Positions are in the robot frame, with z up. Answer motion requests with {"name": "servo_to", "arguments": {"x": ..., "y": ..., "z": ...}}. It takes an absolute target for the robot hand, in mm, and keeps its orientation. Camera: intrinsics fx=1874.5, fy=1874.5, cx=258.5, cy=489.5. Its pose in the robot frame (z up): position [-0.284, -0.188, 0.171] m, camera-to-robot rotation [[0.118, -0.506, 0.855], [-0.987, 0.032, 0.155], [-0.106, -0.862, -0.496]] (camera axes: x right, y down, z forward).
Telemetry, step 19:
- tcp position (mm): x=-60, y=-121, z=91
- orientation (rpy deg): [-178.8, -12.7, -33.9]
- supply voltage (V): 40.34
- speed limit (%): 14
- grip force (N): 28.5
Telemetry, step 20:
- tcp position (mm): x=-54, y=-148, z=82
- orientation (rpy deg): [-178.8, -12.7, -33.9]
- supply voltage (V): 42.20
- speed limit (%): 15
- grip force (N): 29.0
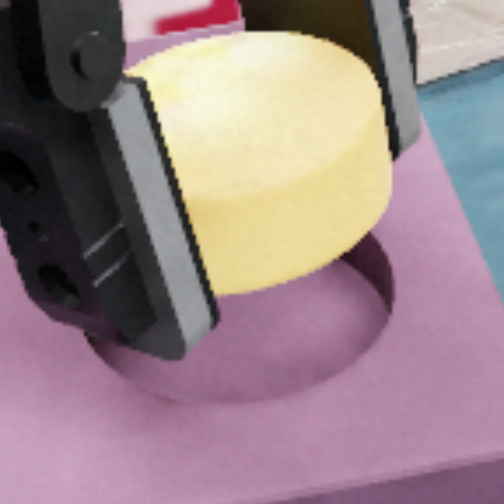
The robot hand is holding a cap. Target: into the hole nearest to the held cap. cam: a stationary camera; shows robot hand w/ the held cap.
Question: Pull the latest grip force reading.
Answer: 29.0 N
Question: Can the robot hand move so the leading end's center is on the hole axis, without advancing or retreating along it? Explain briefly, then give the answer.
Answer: Now at x=-54, y=-148, z=82
Move by x=2, y=2, z=1
x: -54 + 2 = -52
y: -148 + 2 = -146
z: 82 + 1 = 83
Answer: {"name": "servo_to", "arguments": {"x": -52, "y": -146, "z": 83}}
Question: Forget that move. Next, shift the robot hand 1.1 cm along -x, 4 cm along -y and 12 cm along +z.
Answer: {"name": "servo_to", "arguments": {"x": -65, "y": -188, "z": 202}}
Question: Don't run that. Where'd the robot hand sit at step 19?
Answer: x=-60, y=-121, z=91
